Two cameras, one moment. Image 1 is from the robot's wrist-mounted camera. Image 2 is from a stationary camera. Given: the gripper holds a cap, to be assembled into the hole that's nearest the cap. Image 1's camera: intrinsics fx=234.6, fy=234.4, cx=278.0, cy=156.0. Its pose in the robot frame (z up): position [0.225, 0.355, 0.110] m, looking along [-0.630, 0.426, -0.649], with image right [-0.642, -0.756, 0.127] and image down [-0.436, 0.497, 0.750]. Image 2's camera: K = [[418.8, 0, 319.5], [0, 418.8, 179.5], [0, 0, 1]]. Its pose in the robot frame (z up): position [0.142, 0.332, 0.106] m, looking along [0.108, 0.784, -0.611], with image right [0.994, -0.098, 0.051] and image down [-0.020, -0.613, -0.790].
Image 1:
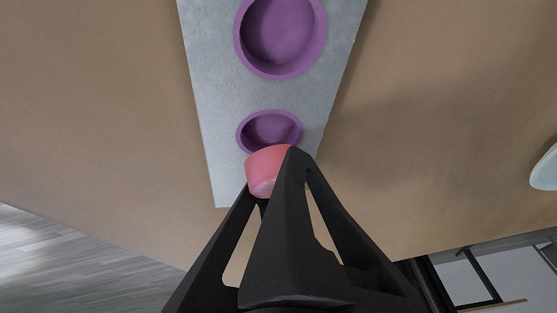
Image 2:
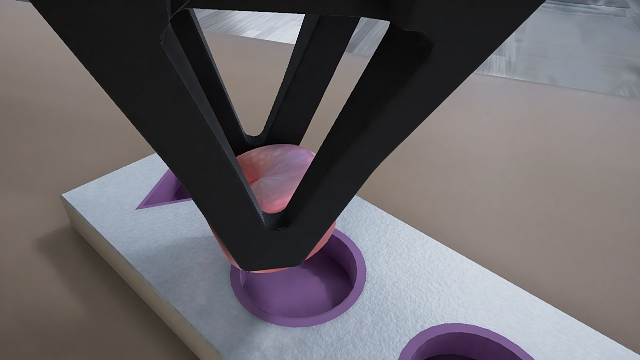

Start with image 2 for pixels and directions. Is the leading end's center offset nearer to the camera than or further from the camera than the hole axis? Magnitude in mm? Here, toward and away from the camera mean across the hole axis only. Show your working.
Image 2: leading end at x=279, y=225, hole at x=299, y=267
Image 1: leading end at x=272, y=159, hole at x=269, y=136
Let g be the gap along the axis, d the offset away from image 2's camera, and s the offset to the right in image 2
s ≈ -5.7 mm
In image 2 it looks 10.9 mm out along the axis: 0.65 g + 0.76 d + 0.03 s = 10.9
In image 1 it looks -0.6 mm across the axis (right is positive): -0.84 d - 0.55 s = -0.6
Solving: g = 11.8 mm, d = 4.4 mm
Final answer: Further, 4.4 mm
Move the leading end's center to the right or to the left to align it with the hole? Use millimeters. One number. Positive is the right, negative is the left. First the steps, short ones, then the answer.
Leading end at x=279, y=225, hole at x=299, y=267
Gap along the axis ≈ 11.9 mm
Pushed straight in, it lands at x=279, y=255
Its miss has a component of 19.8 px to the left
Scale that way ≈ 3.49 px/mm
Offset = 19.8 / 3.49 = 5.7 mm
Final answer: +5.7
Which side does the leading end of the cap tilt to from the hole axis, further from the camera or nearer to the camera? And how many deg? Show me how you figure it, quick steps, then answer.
Leading end at x=279, y=225
10 mm back along its center line: x=268, y=198
If it were straight, that would be at x=278, y=198
The difference has a component of 0.5 px further from the camera
At about 2.5 px/mm, that's 0.5 / 2.5 = 0.2 mm
Its rear end leans asin(0.2 / 10) = 1° that way, so its leading end points nearer to the camera
Final answer: Nearer, 1 degree
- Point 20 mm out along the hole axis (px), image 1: x=273, y=162
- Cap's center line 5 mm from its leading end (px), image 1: x=274, y=167
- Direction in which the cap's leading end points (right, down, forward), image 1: [-0.27, -0.85, 0.45]
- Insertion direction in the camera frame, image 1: [-0.13, -0.75, 0.65]
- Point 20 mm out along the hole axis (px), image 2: x=300, y=215
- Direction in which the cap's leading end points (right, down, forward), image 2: [0.22, 0.77, 0.59]
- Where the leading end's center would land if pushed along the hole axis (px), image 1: x=270, y=144
